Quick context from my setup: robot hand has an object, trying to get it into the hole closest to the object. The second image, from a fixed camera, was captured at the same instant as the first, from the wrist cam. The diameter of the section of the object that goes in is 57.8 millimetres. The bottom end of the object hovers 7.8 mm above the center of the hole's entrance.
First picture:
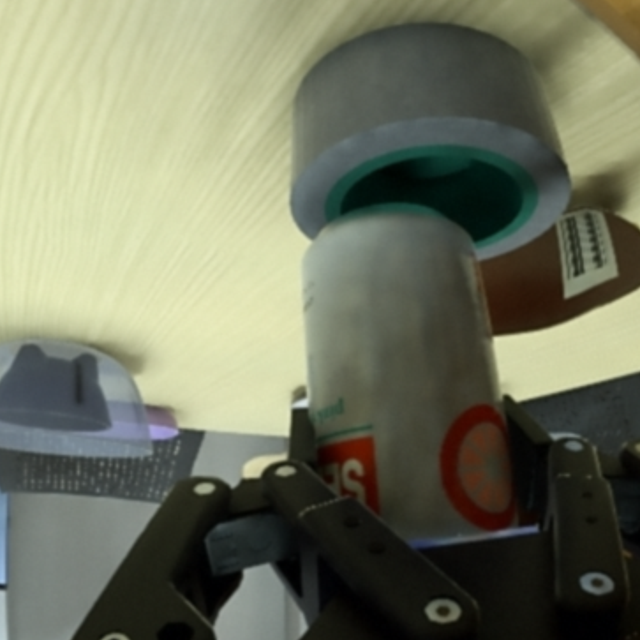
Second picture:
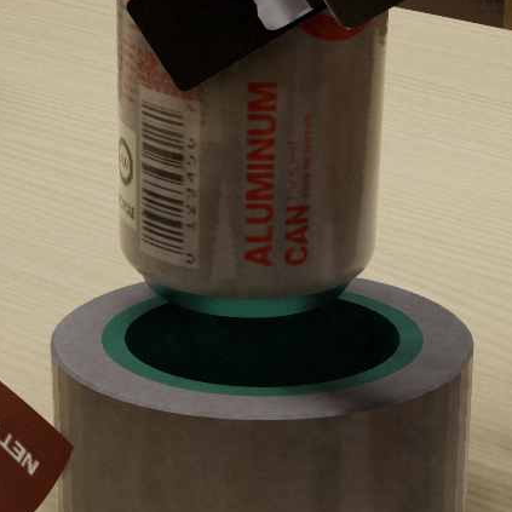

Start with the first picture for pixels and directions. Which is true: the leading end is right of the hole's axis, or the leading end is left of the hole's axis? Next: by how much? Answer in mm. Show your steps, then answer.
Leading end at (384, 240), hole at (432, 210)
Gap along the axis ≈ 7.8 mm
Pushed straight in, it lands at (383, 220)
Its miss has a component of 49.8 px left
Scale that way ≈ 2.99 px/mm
Offset = 49.8 / 2.99 = 16.7 mm
=> 16.7 mm left

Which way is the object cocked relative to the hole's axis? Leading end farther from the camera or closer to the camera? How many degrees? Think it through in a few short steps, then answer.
If it were straight, the object would be seen about 62° from end-on
It's seen about 61° from end-on
Its back end leans 62 - 61 = 1° closer to the camera, so its leading end points farther from the camera
=> 1 degree farther

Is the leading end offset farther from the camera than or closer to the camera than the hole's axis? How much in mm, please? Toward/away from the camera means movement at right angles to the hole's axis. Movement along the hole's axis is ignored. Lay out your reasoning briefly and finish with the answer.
The first picture: leading end at (384, 240), hole at (432, 210)
The second picture: leading end at (246, 277), hole at (262, 336)
Let g be the gap along the axis, d the offset away from the first picture's camera, and s the offset to the right in the first picture
s ≈ -16.6 mm
In the first picture it looks 8.5 mm out along the axis: 0.86 g + 0.51 d + 0.03 s = 8.5
In the second picture it looks -3.7 mm across the axis (right is positive): -1.0 d - 0.05 s = -3.7
Solving: g = 7.8 mm, d = 4.5 mm
=> 4.5 mm farther

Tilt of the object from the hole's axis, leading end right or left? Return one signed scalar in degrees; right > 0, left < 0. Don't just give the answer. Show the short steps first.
Leading end at (384, 240)
50 mm back along its center line: (403, 386)
If it were straight, that would be at (391, 388)
The difference has a component of 11.4 px right
At about 3.31 px/mm, that's 11.4 / 3.31 = 3.4 mm
Its back end leans asin(3.4 / 50) = 4° that way, so its leading end points left
=> -4

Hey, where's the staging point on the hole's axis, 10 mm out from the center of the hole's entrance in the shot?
(435, 236)

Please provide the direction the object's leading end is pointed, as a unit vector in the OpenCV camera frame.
[-0.06, -0.95, 0.30]

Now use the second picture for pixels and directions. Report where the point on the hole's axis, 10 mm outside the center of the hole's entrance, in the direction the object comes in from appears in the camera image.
(262, 293)

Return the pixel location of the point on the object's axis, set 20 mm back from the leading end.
(248, 193)

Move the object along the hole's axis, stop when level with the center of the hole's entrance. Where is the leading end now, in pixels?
(246, 309)

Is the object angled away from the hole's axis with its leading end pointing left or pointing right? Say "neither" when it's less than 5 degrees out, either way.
neither
